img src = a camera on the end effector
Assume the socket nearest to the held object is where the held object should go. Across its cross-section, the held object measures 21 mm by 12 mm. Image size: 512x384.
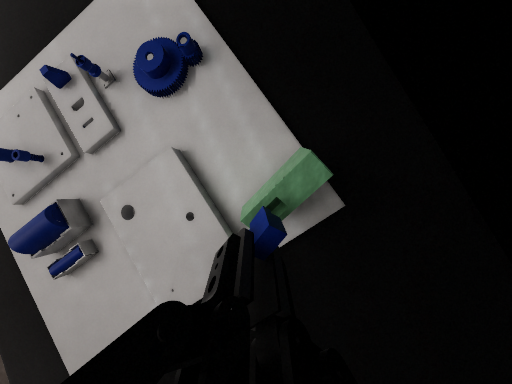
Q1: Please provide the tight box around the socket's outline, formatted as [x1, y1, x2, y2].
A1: [256, 196, 289, 226]
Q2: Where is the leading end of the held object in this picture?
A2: [260, 217]
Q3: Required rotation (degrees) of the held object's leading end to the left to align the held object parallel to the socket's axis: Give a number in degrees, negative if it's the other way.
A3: -4
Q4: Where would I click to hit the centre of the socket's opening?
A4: [272, 212]
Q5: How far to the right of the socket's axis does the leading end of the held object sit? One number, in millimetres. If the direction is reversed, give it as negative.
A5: -9
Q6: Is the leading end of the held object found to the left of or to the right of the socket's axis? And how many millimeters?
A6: Left, 9 mm
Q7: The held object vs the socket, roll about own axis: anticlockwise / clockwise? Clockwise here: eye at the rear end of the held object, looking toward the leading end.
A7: Anticlockwise
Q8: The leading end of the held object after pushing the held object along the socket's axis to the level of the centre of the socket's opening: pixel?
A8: [260, 210]
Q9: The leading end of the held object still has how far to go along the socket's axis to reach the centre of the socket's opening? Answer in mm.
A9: 10 mm
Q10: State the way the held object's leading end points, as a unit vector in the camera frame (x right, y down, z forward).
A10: [-0.09, -0.38, 0.92]
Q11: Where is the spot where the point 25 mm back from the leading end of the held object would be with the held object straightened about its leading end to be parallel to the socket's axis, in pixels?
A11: [263, 241]
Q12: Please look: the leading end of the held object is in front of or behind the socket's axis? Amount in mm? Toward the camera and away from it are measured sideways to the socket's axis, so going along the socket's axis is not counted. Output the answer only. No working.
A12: In front, 3 mm
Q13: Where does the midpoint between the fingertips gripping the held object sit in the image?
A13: [252, 254]
